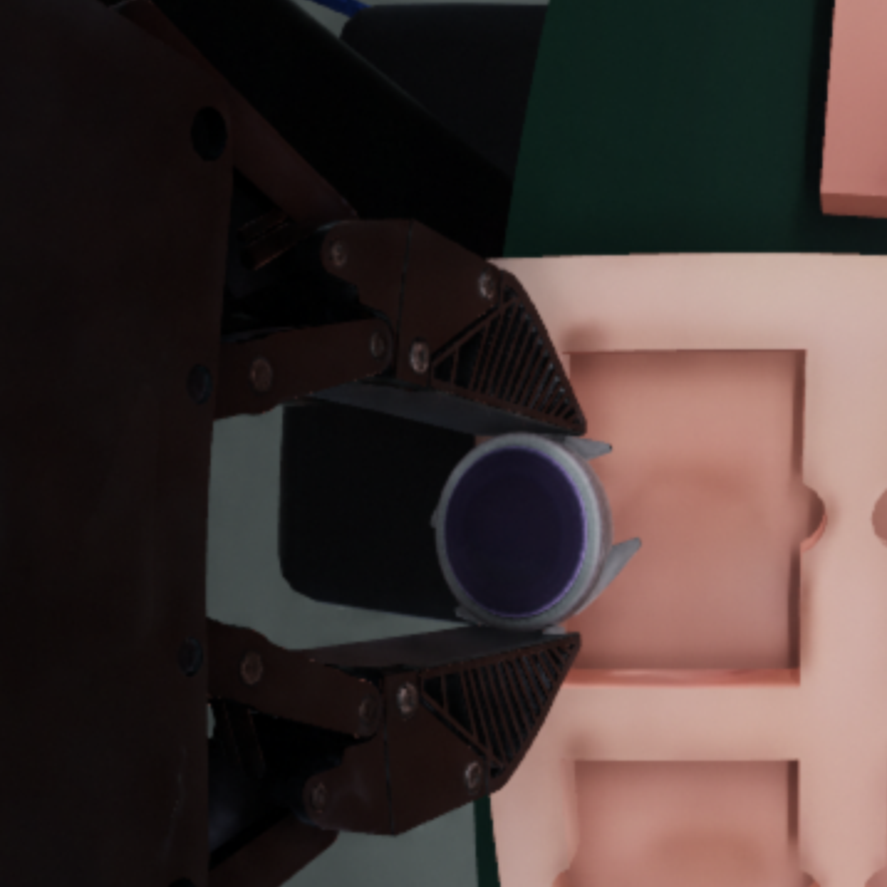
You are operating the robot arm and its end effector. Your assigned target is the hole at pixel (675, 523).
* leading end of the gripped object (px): (534, 532)

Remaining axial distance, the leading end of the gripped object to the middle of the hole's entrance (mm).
Can't tell exactly from nearly end-on: probably 0 to 20 mm. A side view would help.
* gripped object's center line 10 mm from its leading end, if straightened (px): (522, 539)
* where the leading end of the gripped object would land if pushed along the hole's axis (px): (552, 522)
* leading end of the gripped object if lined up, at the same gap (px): (666, 534)

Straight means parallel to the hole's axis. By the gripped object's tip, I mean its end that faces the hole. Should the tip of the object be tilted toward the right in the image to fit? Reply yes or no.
no

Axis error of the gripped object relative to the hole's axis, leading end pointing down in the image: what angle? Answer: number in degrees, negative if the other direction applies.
10

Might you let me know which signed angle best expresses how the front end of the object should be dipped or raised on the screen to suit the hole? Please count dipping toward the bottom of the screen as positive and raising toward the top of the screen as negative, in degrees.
-10°
